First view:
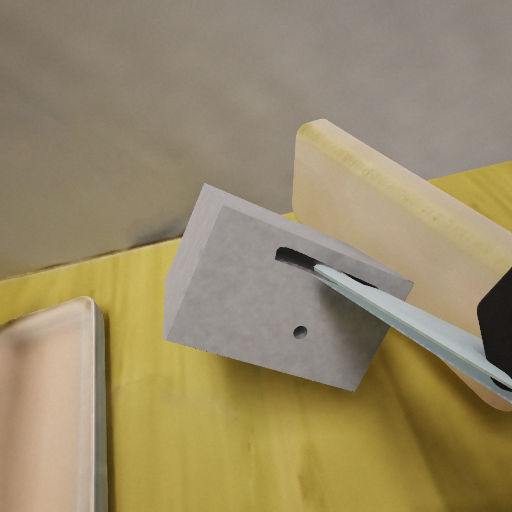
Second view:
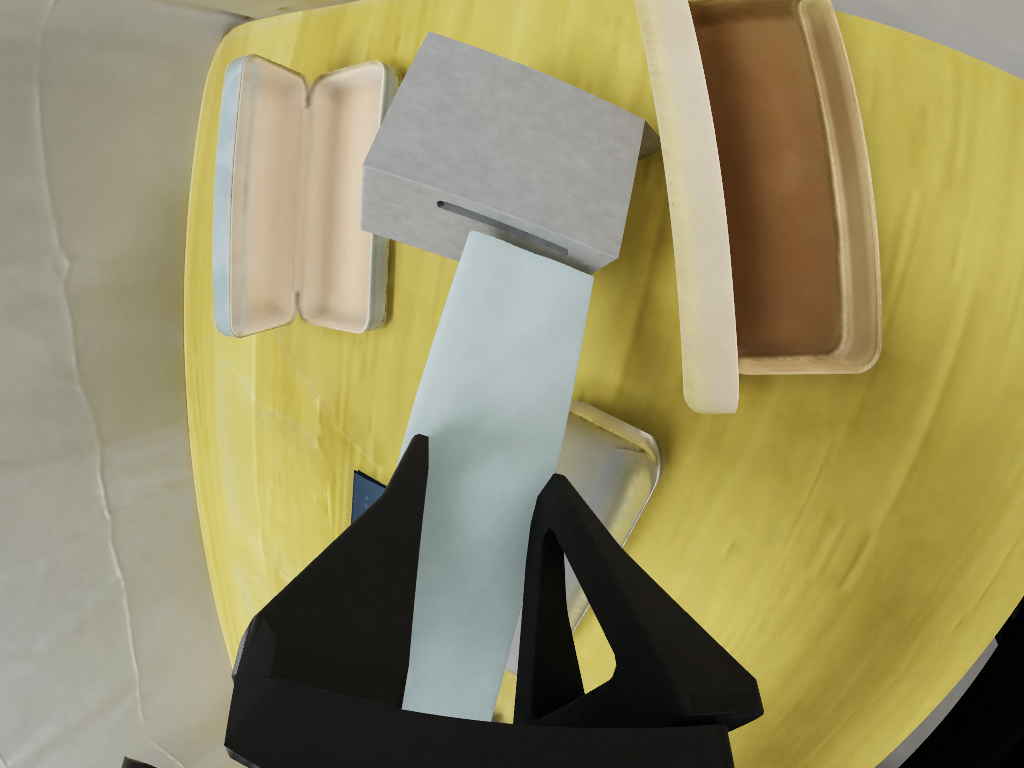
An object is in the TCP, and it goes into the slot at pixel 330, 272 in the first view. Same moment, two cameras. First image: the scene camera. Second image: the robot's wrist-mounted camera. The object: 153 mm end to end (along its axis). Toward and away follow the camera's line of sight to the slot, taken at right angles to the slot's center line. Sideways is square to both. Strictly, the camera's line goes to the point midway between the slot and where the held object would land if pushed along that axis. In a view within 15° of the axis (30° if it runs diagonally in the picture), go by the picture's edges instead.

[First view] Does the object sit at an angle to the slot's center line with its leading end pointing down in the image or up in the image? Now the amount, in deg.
Down, 5°
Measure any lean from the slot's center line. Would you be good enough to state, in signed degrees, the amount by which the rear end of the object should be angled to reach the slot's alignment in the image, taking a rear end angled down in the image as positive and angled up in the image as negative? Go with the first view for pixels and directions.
+5°
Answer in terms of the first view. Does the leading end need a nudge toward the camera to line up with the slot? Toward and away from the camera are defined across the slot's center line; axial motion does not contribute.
Yes
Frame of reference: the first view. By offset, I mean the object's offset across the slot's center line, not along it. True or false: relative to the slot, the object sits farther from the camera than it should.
True
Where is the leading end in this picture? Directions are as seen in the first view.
(362, 287)
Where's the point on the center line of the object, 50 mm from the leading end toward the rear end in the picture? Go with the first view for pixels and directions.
(478, 350)
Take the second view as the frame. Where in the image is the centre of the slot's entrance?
(505, 226)
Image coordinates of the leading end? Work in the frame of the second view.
(535, 254)
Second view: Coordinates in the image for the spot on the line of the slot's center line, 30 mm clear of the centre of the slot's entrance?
(478, 317)
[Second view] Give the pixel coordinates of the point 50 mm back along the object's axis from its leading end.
(496, 412)
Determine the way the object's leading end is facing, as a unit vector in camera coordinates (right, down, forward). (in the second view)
[0.23, -0.94, 0.24]
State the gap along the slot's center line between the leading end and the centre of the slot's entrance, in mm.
5.2 mm
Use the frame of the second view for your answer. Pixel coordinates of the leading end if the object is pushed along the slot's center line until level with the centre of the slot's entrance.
(539, 239)
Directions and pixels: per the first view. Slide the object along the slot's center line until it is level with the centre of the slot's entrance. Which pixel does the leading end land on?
(356, 282)
